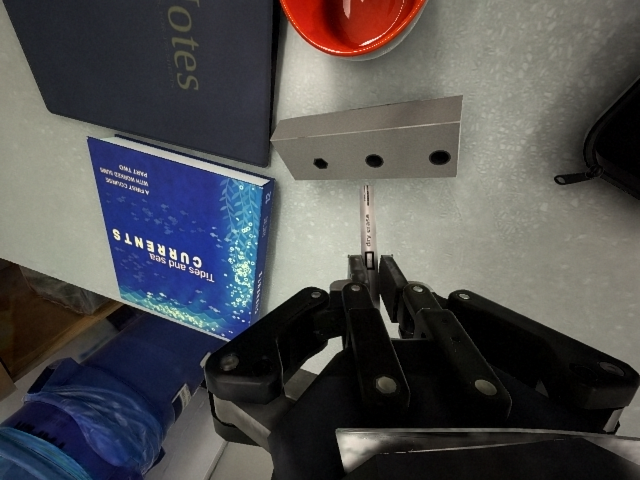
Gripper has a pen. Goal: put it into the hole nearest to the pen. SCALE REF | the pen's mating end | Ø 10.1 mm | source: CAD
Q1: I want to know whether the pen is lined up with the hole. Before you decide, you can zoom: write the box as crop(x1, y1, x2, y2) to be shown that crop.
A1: crop(310, 120, 410, 220)
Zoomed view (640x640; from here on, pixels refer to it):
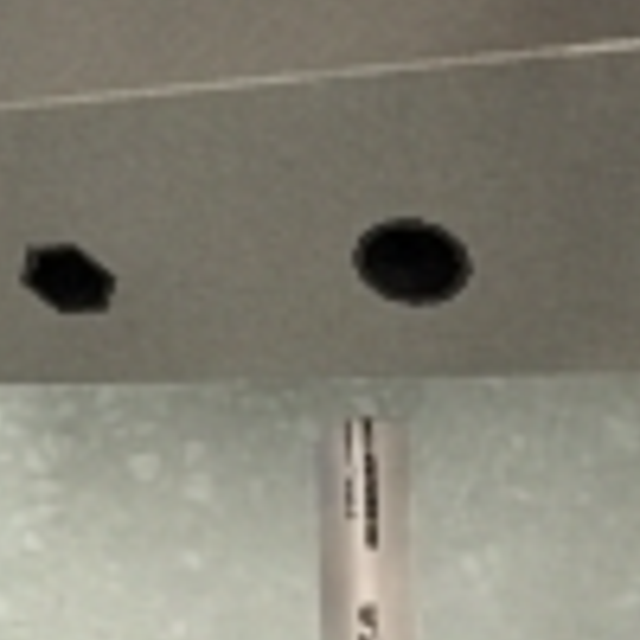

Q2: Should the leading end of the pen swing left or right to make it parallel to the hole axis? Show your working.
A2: Leading end at (361, 439)
20 mm back along its center line: (368, 606)
If it were straight, that would be at (320, 591)
The difference has a component of 50.8 px right
At about 9.73 px/mm, that's 50.8 / 9.73 = 5.2 mm
Its rear end leans asin(5.2 / 20) = 15° that way, so its leading end points left
=> Right

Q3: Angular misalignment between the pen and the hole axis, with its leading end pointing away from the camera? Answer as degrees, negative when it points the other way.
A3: -5

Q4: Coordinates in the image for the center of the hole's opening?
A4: (411, 263)

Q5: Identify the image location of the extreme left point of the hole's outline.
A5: (364, 252)

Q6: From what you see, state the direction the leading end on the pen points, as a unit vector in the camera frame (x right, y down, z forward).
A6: [0.02, -0.93, 0.36]

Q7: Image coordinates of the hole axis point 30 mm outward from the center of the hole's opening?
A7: (354, 473)

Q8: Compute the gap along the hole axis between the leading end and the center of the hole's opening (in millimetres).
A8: 24.0 mm

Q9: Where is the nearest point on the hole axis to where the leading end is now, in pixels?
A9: (366, 429)

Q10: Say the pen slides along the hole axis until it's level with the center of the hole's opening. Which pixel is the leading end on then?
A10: (407, 274)
